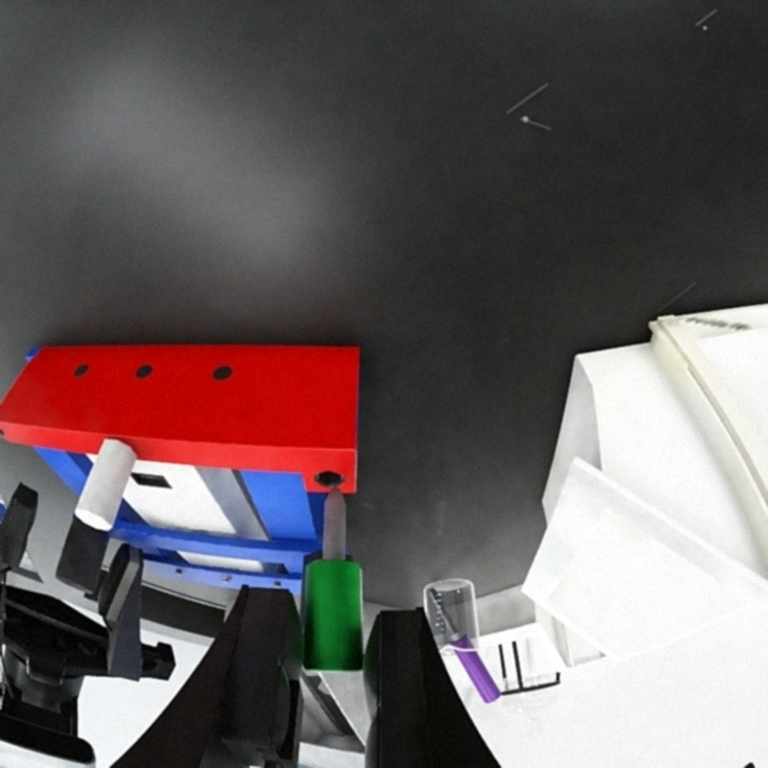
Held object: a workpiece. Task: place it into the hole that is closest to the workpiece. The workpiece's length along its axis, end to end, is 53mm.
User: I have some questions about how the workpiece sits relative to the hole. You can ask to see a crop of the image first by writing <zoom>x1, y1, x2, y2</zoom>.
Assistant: <zoom>250, 430, 420, 600</zoom>
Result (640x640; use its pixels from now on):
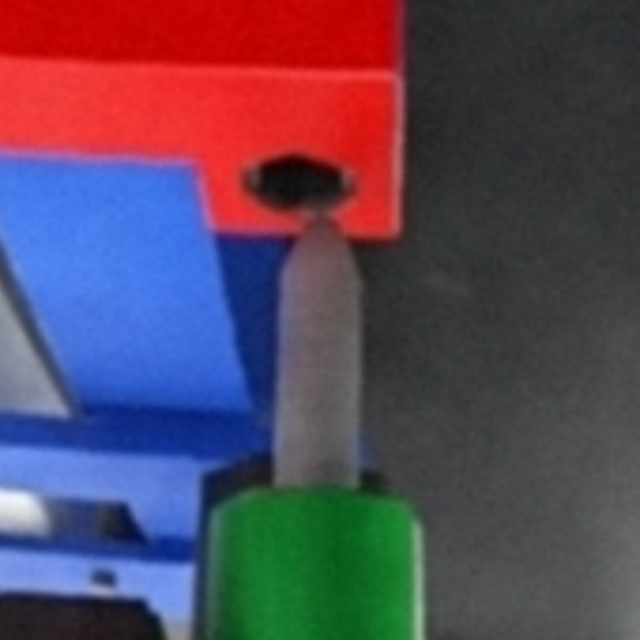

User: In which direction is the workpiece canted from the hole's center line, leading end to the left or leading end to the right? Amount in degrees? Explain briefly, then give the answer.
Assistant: Leading end at (322, 221)
30 mm back along its center line: (316, 590)
If it were straight, that would be at (305, 588)
The difference has a component of 10.7 px to the right
At about 14.49 px/mm, that's 10.7 / 14.49 = 0.7 mm
Its back end leans asin(0.7 / 30) = 1° that way, so its leading end points to the left
Final answer: Left, 1°

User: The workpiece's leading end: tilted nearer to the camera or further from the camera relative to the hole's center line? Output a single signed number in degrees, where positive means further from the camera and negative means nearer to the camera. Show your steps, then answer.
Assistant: If it were straight, the workpiece would be seen about 61° from end-on
It's seen about 62° from end-on
Its back end leans 62 - 61 = 1° further from the camera, so its leading end points nearer to the camera
Final answer: -1
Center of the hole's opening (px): (298, 187)
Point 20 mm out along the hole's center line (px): (284, 418)
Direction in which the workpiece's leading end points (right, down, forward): [-0.04, -0.72, 0.69]
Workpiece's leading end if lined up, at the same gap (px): (296, 220)
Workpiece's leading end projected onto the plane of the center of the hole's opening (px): (324, 188)
